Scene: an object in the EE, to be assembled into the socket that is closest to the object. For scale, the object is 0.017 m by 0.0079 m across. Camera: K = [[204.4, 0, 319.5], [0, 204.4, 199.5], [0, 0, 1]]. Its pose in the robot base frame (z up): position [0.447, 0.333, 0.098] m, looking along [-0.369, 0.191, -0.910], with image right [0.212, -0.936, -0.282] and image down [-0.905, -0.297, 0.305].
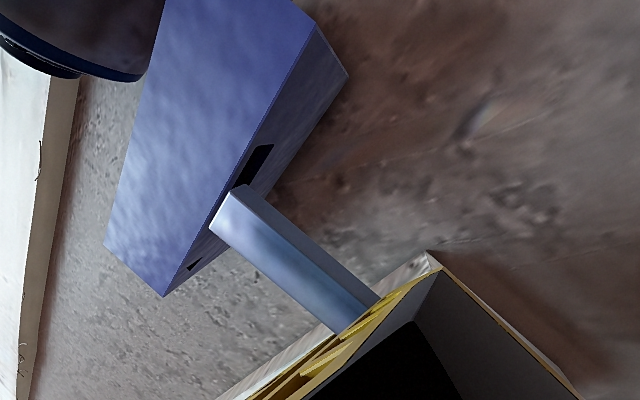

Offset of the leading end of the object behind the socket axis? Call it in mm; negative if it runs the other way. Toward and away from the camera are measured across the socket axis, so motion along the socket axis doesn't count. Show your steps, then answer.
Leading end at (225, 205), socket at (252, 168)
Gap along the axis ≈ 4.3 mm
Pushed straight in, it lands at (215, 195)
Its miss has a component of 6.3 px toward the viewer
Scale that way ≈ 1.16 px/mm
Offset = 6.3 / 1.16 = 5.4 mm
Answer: -5.4

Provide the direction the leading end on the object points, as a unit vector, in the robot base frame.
[0.43, 0.90, 0.04]

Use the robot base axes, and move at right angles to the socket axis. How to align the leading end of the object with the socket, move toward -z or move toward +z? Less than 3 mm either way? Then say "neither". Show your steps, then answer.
Move toward the bottom of the picture ≈ -14.2 mm, along [-0.73, 0.35, 0.59]
Move away from the viewer ≈ 5.5 mm, along [-0.53, 0.26, -0.81]
z: -14.2 × 0.59 + 5.5 × -0.81 = -12.8 mm
Answer: -z

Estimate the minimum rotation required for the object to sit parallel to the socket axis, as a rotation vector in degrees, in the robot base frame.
[-2, 1, 0]

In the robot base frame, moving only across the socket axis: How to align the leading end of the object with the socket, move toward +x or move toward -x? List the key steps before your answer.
Move toward the bottom of the picture ≈ -14.2 mm, along [-0.73, 0.35, 0.59]
Move away from the viewer ≈ 5.5 mm, along [-0.53, 0.26, -0.81]
x: -14.2 × -0.73 + 5.5 × -0.53 = 7.5 mm
Answer: +x

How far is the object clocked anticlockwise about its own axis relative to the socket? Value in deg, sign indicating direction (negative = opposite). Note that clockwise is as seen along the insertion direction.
+1

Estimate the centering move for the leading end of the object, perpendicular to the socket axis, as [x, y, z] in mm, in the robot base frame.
[7.4, -3.6, -12.8]
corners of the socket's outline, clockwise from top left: (256, 145), (275, 143), (248, 186), (228, 194)
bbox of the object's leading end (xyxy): [206, 181, 245, 228]
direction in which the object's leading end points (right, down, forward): [-0.76, -0.65, -0.02]
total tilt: 2°
